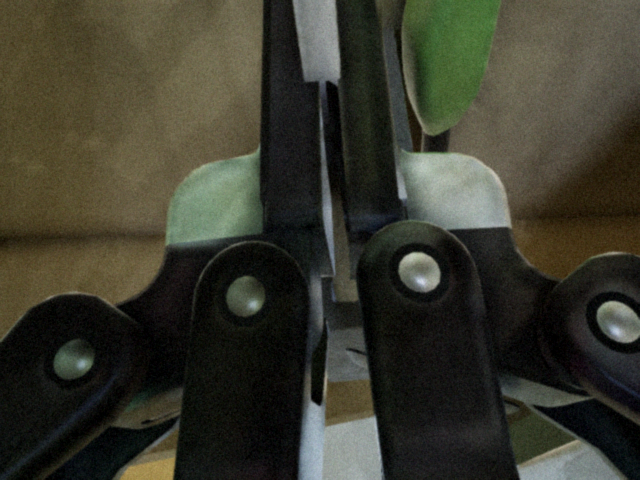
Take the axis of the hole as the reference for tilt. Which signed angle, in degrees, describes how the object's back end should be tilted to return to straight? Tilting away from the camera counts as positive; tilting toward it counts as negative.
-7°
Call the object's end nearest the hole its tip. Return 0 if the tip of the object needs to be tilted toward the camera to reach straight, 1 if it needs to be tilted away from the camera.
1
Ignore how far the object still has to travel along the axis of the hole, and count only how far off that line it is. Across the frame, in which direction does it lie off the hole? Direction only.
left
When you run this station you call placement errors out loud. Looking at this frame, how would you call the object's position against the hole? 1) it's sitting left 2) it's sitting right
1
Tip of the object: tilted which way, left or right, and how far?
2° to the left
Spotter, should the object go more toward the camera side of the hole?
No
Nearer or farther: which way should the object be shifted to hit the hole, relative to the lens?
Farther
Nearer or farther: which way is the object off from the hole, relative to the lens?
Nearer
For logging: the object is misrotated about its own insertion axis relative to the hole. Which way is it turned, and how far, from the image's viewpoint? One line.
clockwise 5 degrees
